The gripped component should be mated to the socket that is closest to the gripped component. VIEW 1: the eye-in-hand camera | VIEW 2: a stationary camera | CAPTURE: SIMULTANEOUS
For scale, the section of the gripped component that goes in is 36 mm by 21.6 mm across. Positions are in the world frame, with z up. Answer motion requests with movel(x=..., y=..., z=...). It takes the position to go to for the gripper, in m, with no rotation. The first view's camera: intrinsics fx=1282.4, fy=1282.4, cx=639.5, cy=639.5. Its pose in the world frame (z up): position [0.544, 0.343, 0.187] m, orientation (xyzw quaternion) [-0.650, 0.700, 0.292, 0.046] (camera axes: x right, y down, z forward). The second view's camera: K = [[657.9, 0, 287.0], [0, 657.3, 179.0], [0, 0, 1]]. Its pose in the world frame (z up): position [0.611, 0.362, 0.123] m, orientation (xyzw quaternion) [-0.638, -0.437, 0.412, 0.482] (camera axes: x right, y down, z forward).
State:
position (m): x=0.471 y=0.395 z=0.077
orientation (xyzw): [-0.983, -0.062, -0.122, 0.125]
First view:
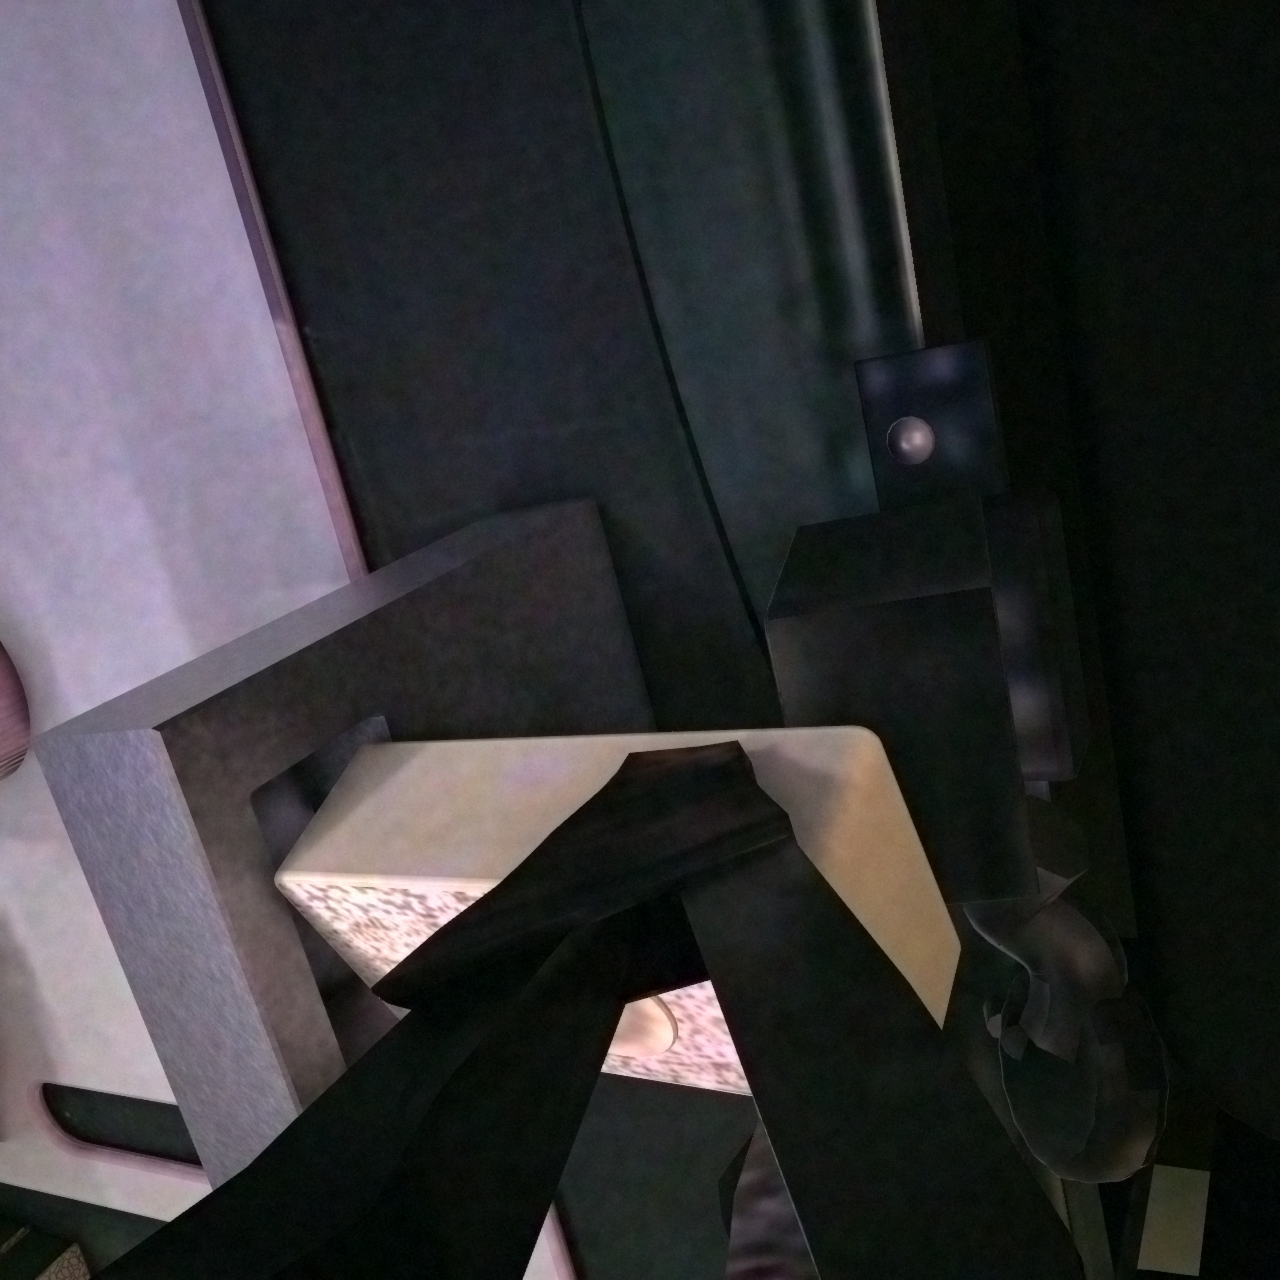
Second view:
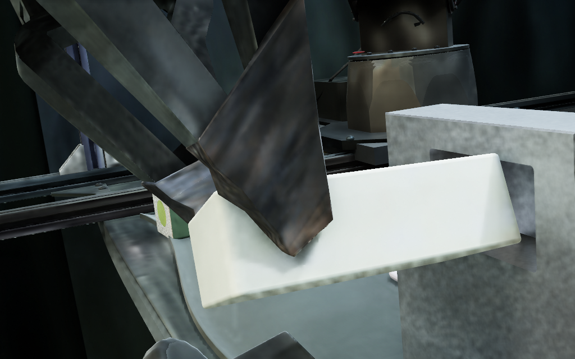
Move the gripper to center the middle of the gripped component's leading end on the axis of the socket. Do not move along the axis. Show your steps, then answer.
Now at x=0.471 y=0.395 z=0.077
Move by x=0.002 y=0.000 z=0.002
x: 0.471 + 0.002 = 0.473
y: 0.395 + 0.000 = 0.395
z: 0.077 + 0.002 = 0.079
Answer: movel(x=0.473, y=0.395, z=0.079)
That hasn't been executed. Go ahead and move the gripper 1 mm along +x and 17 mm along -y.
movel(x=0.472, y=0.378, z=0.077)
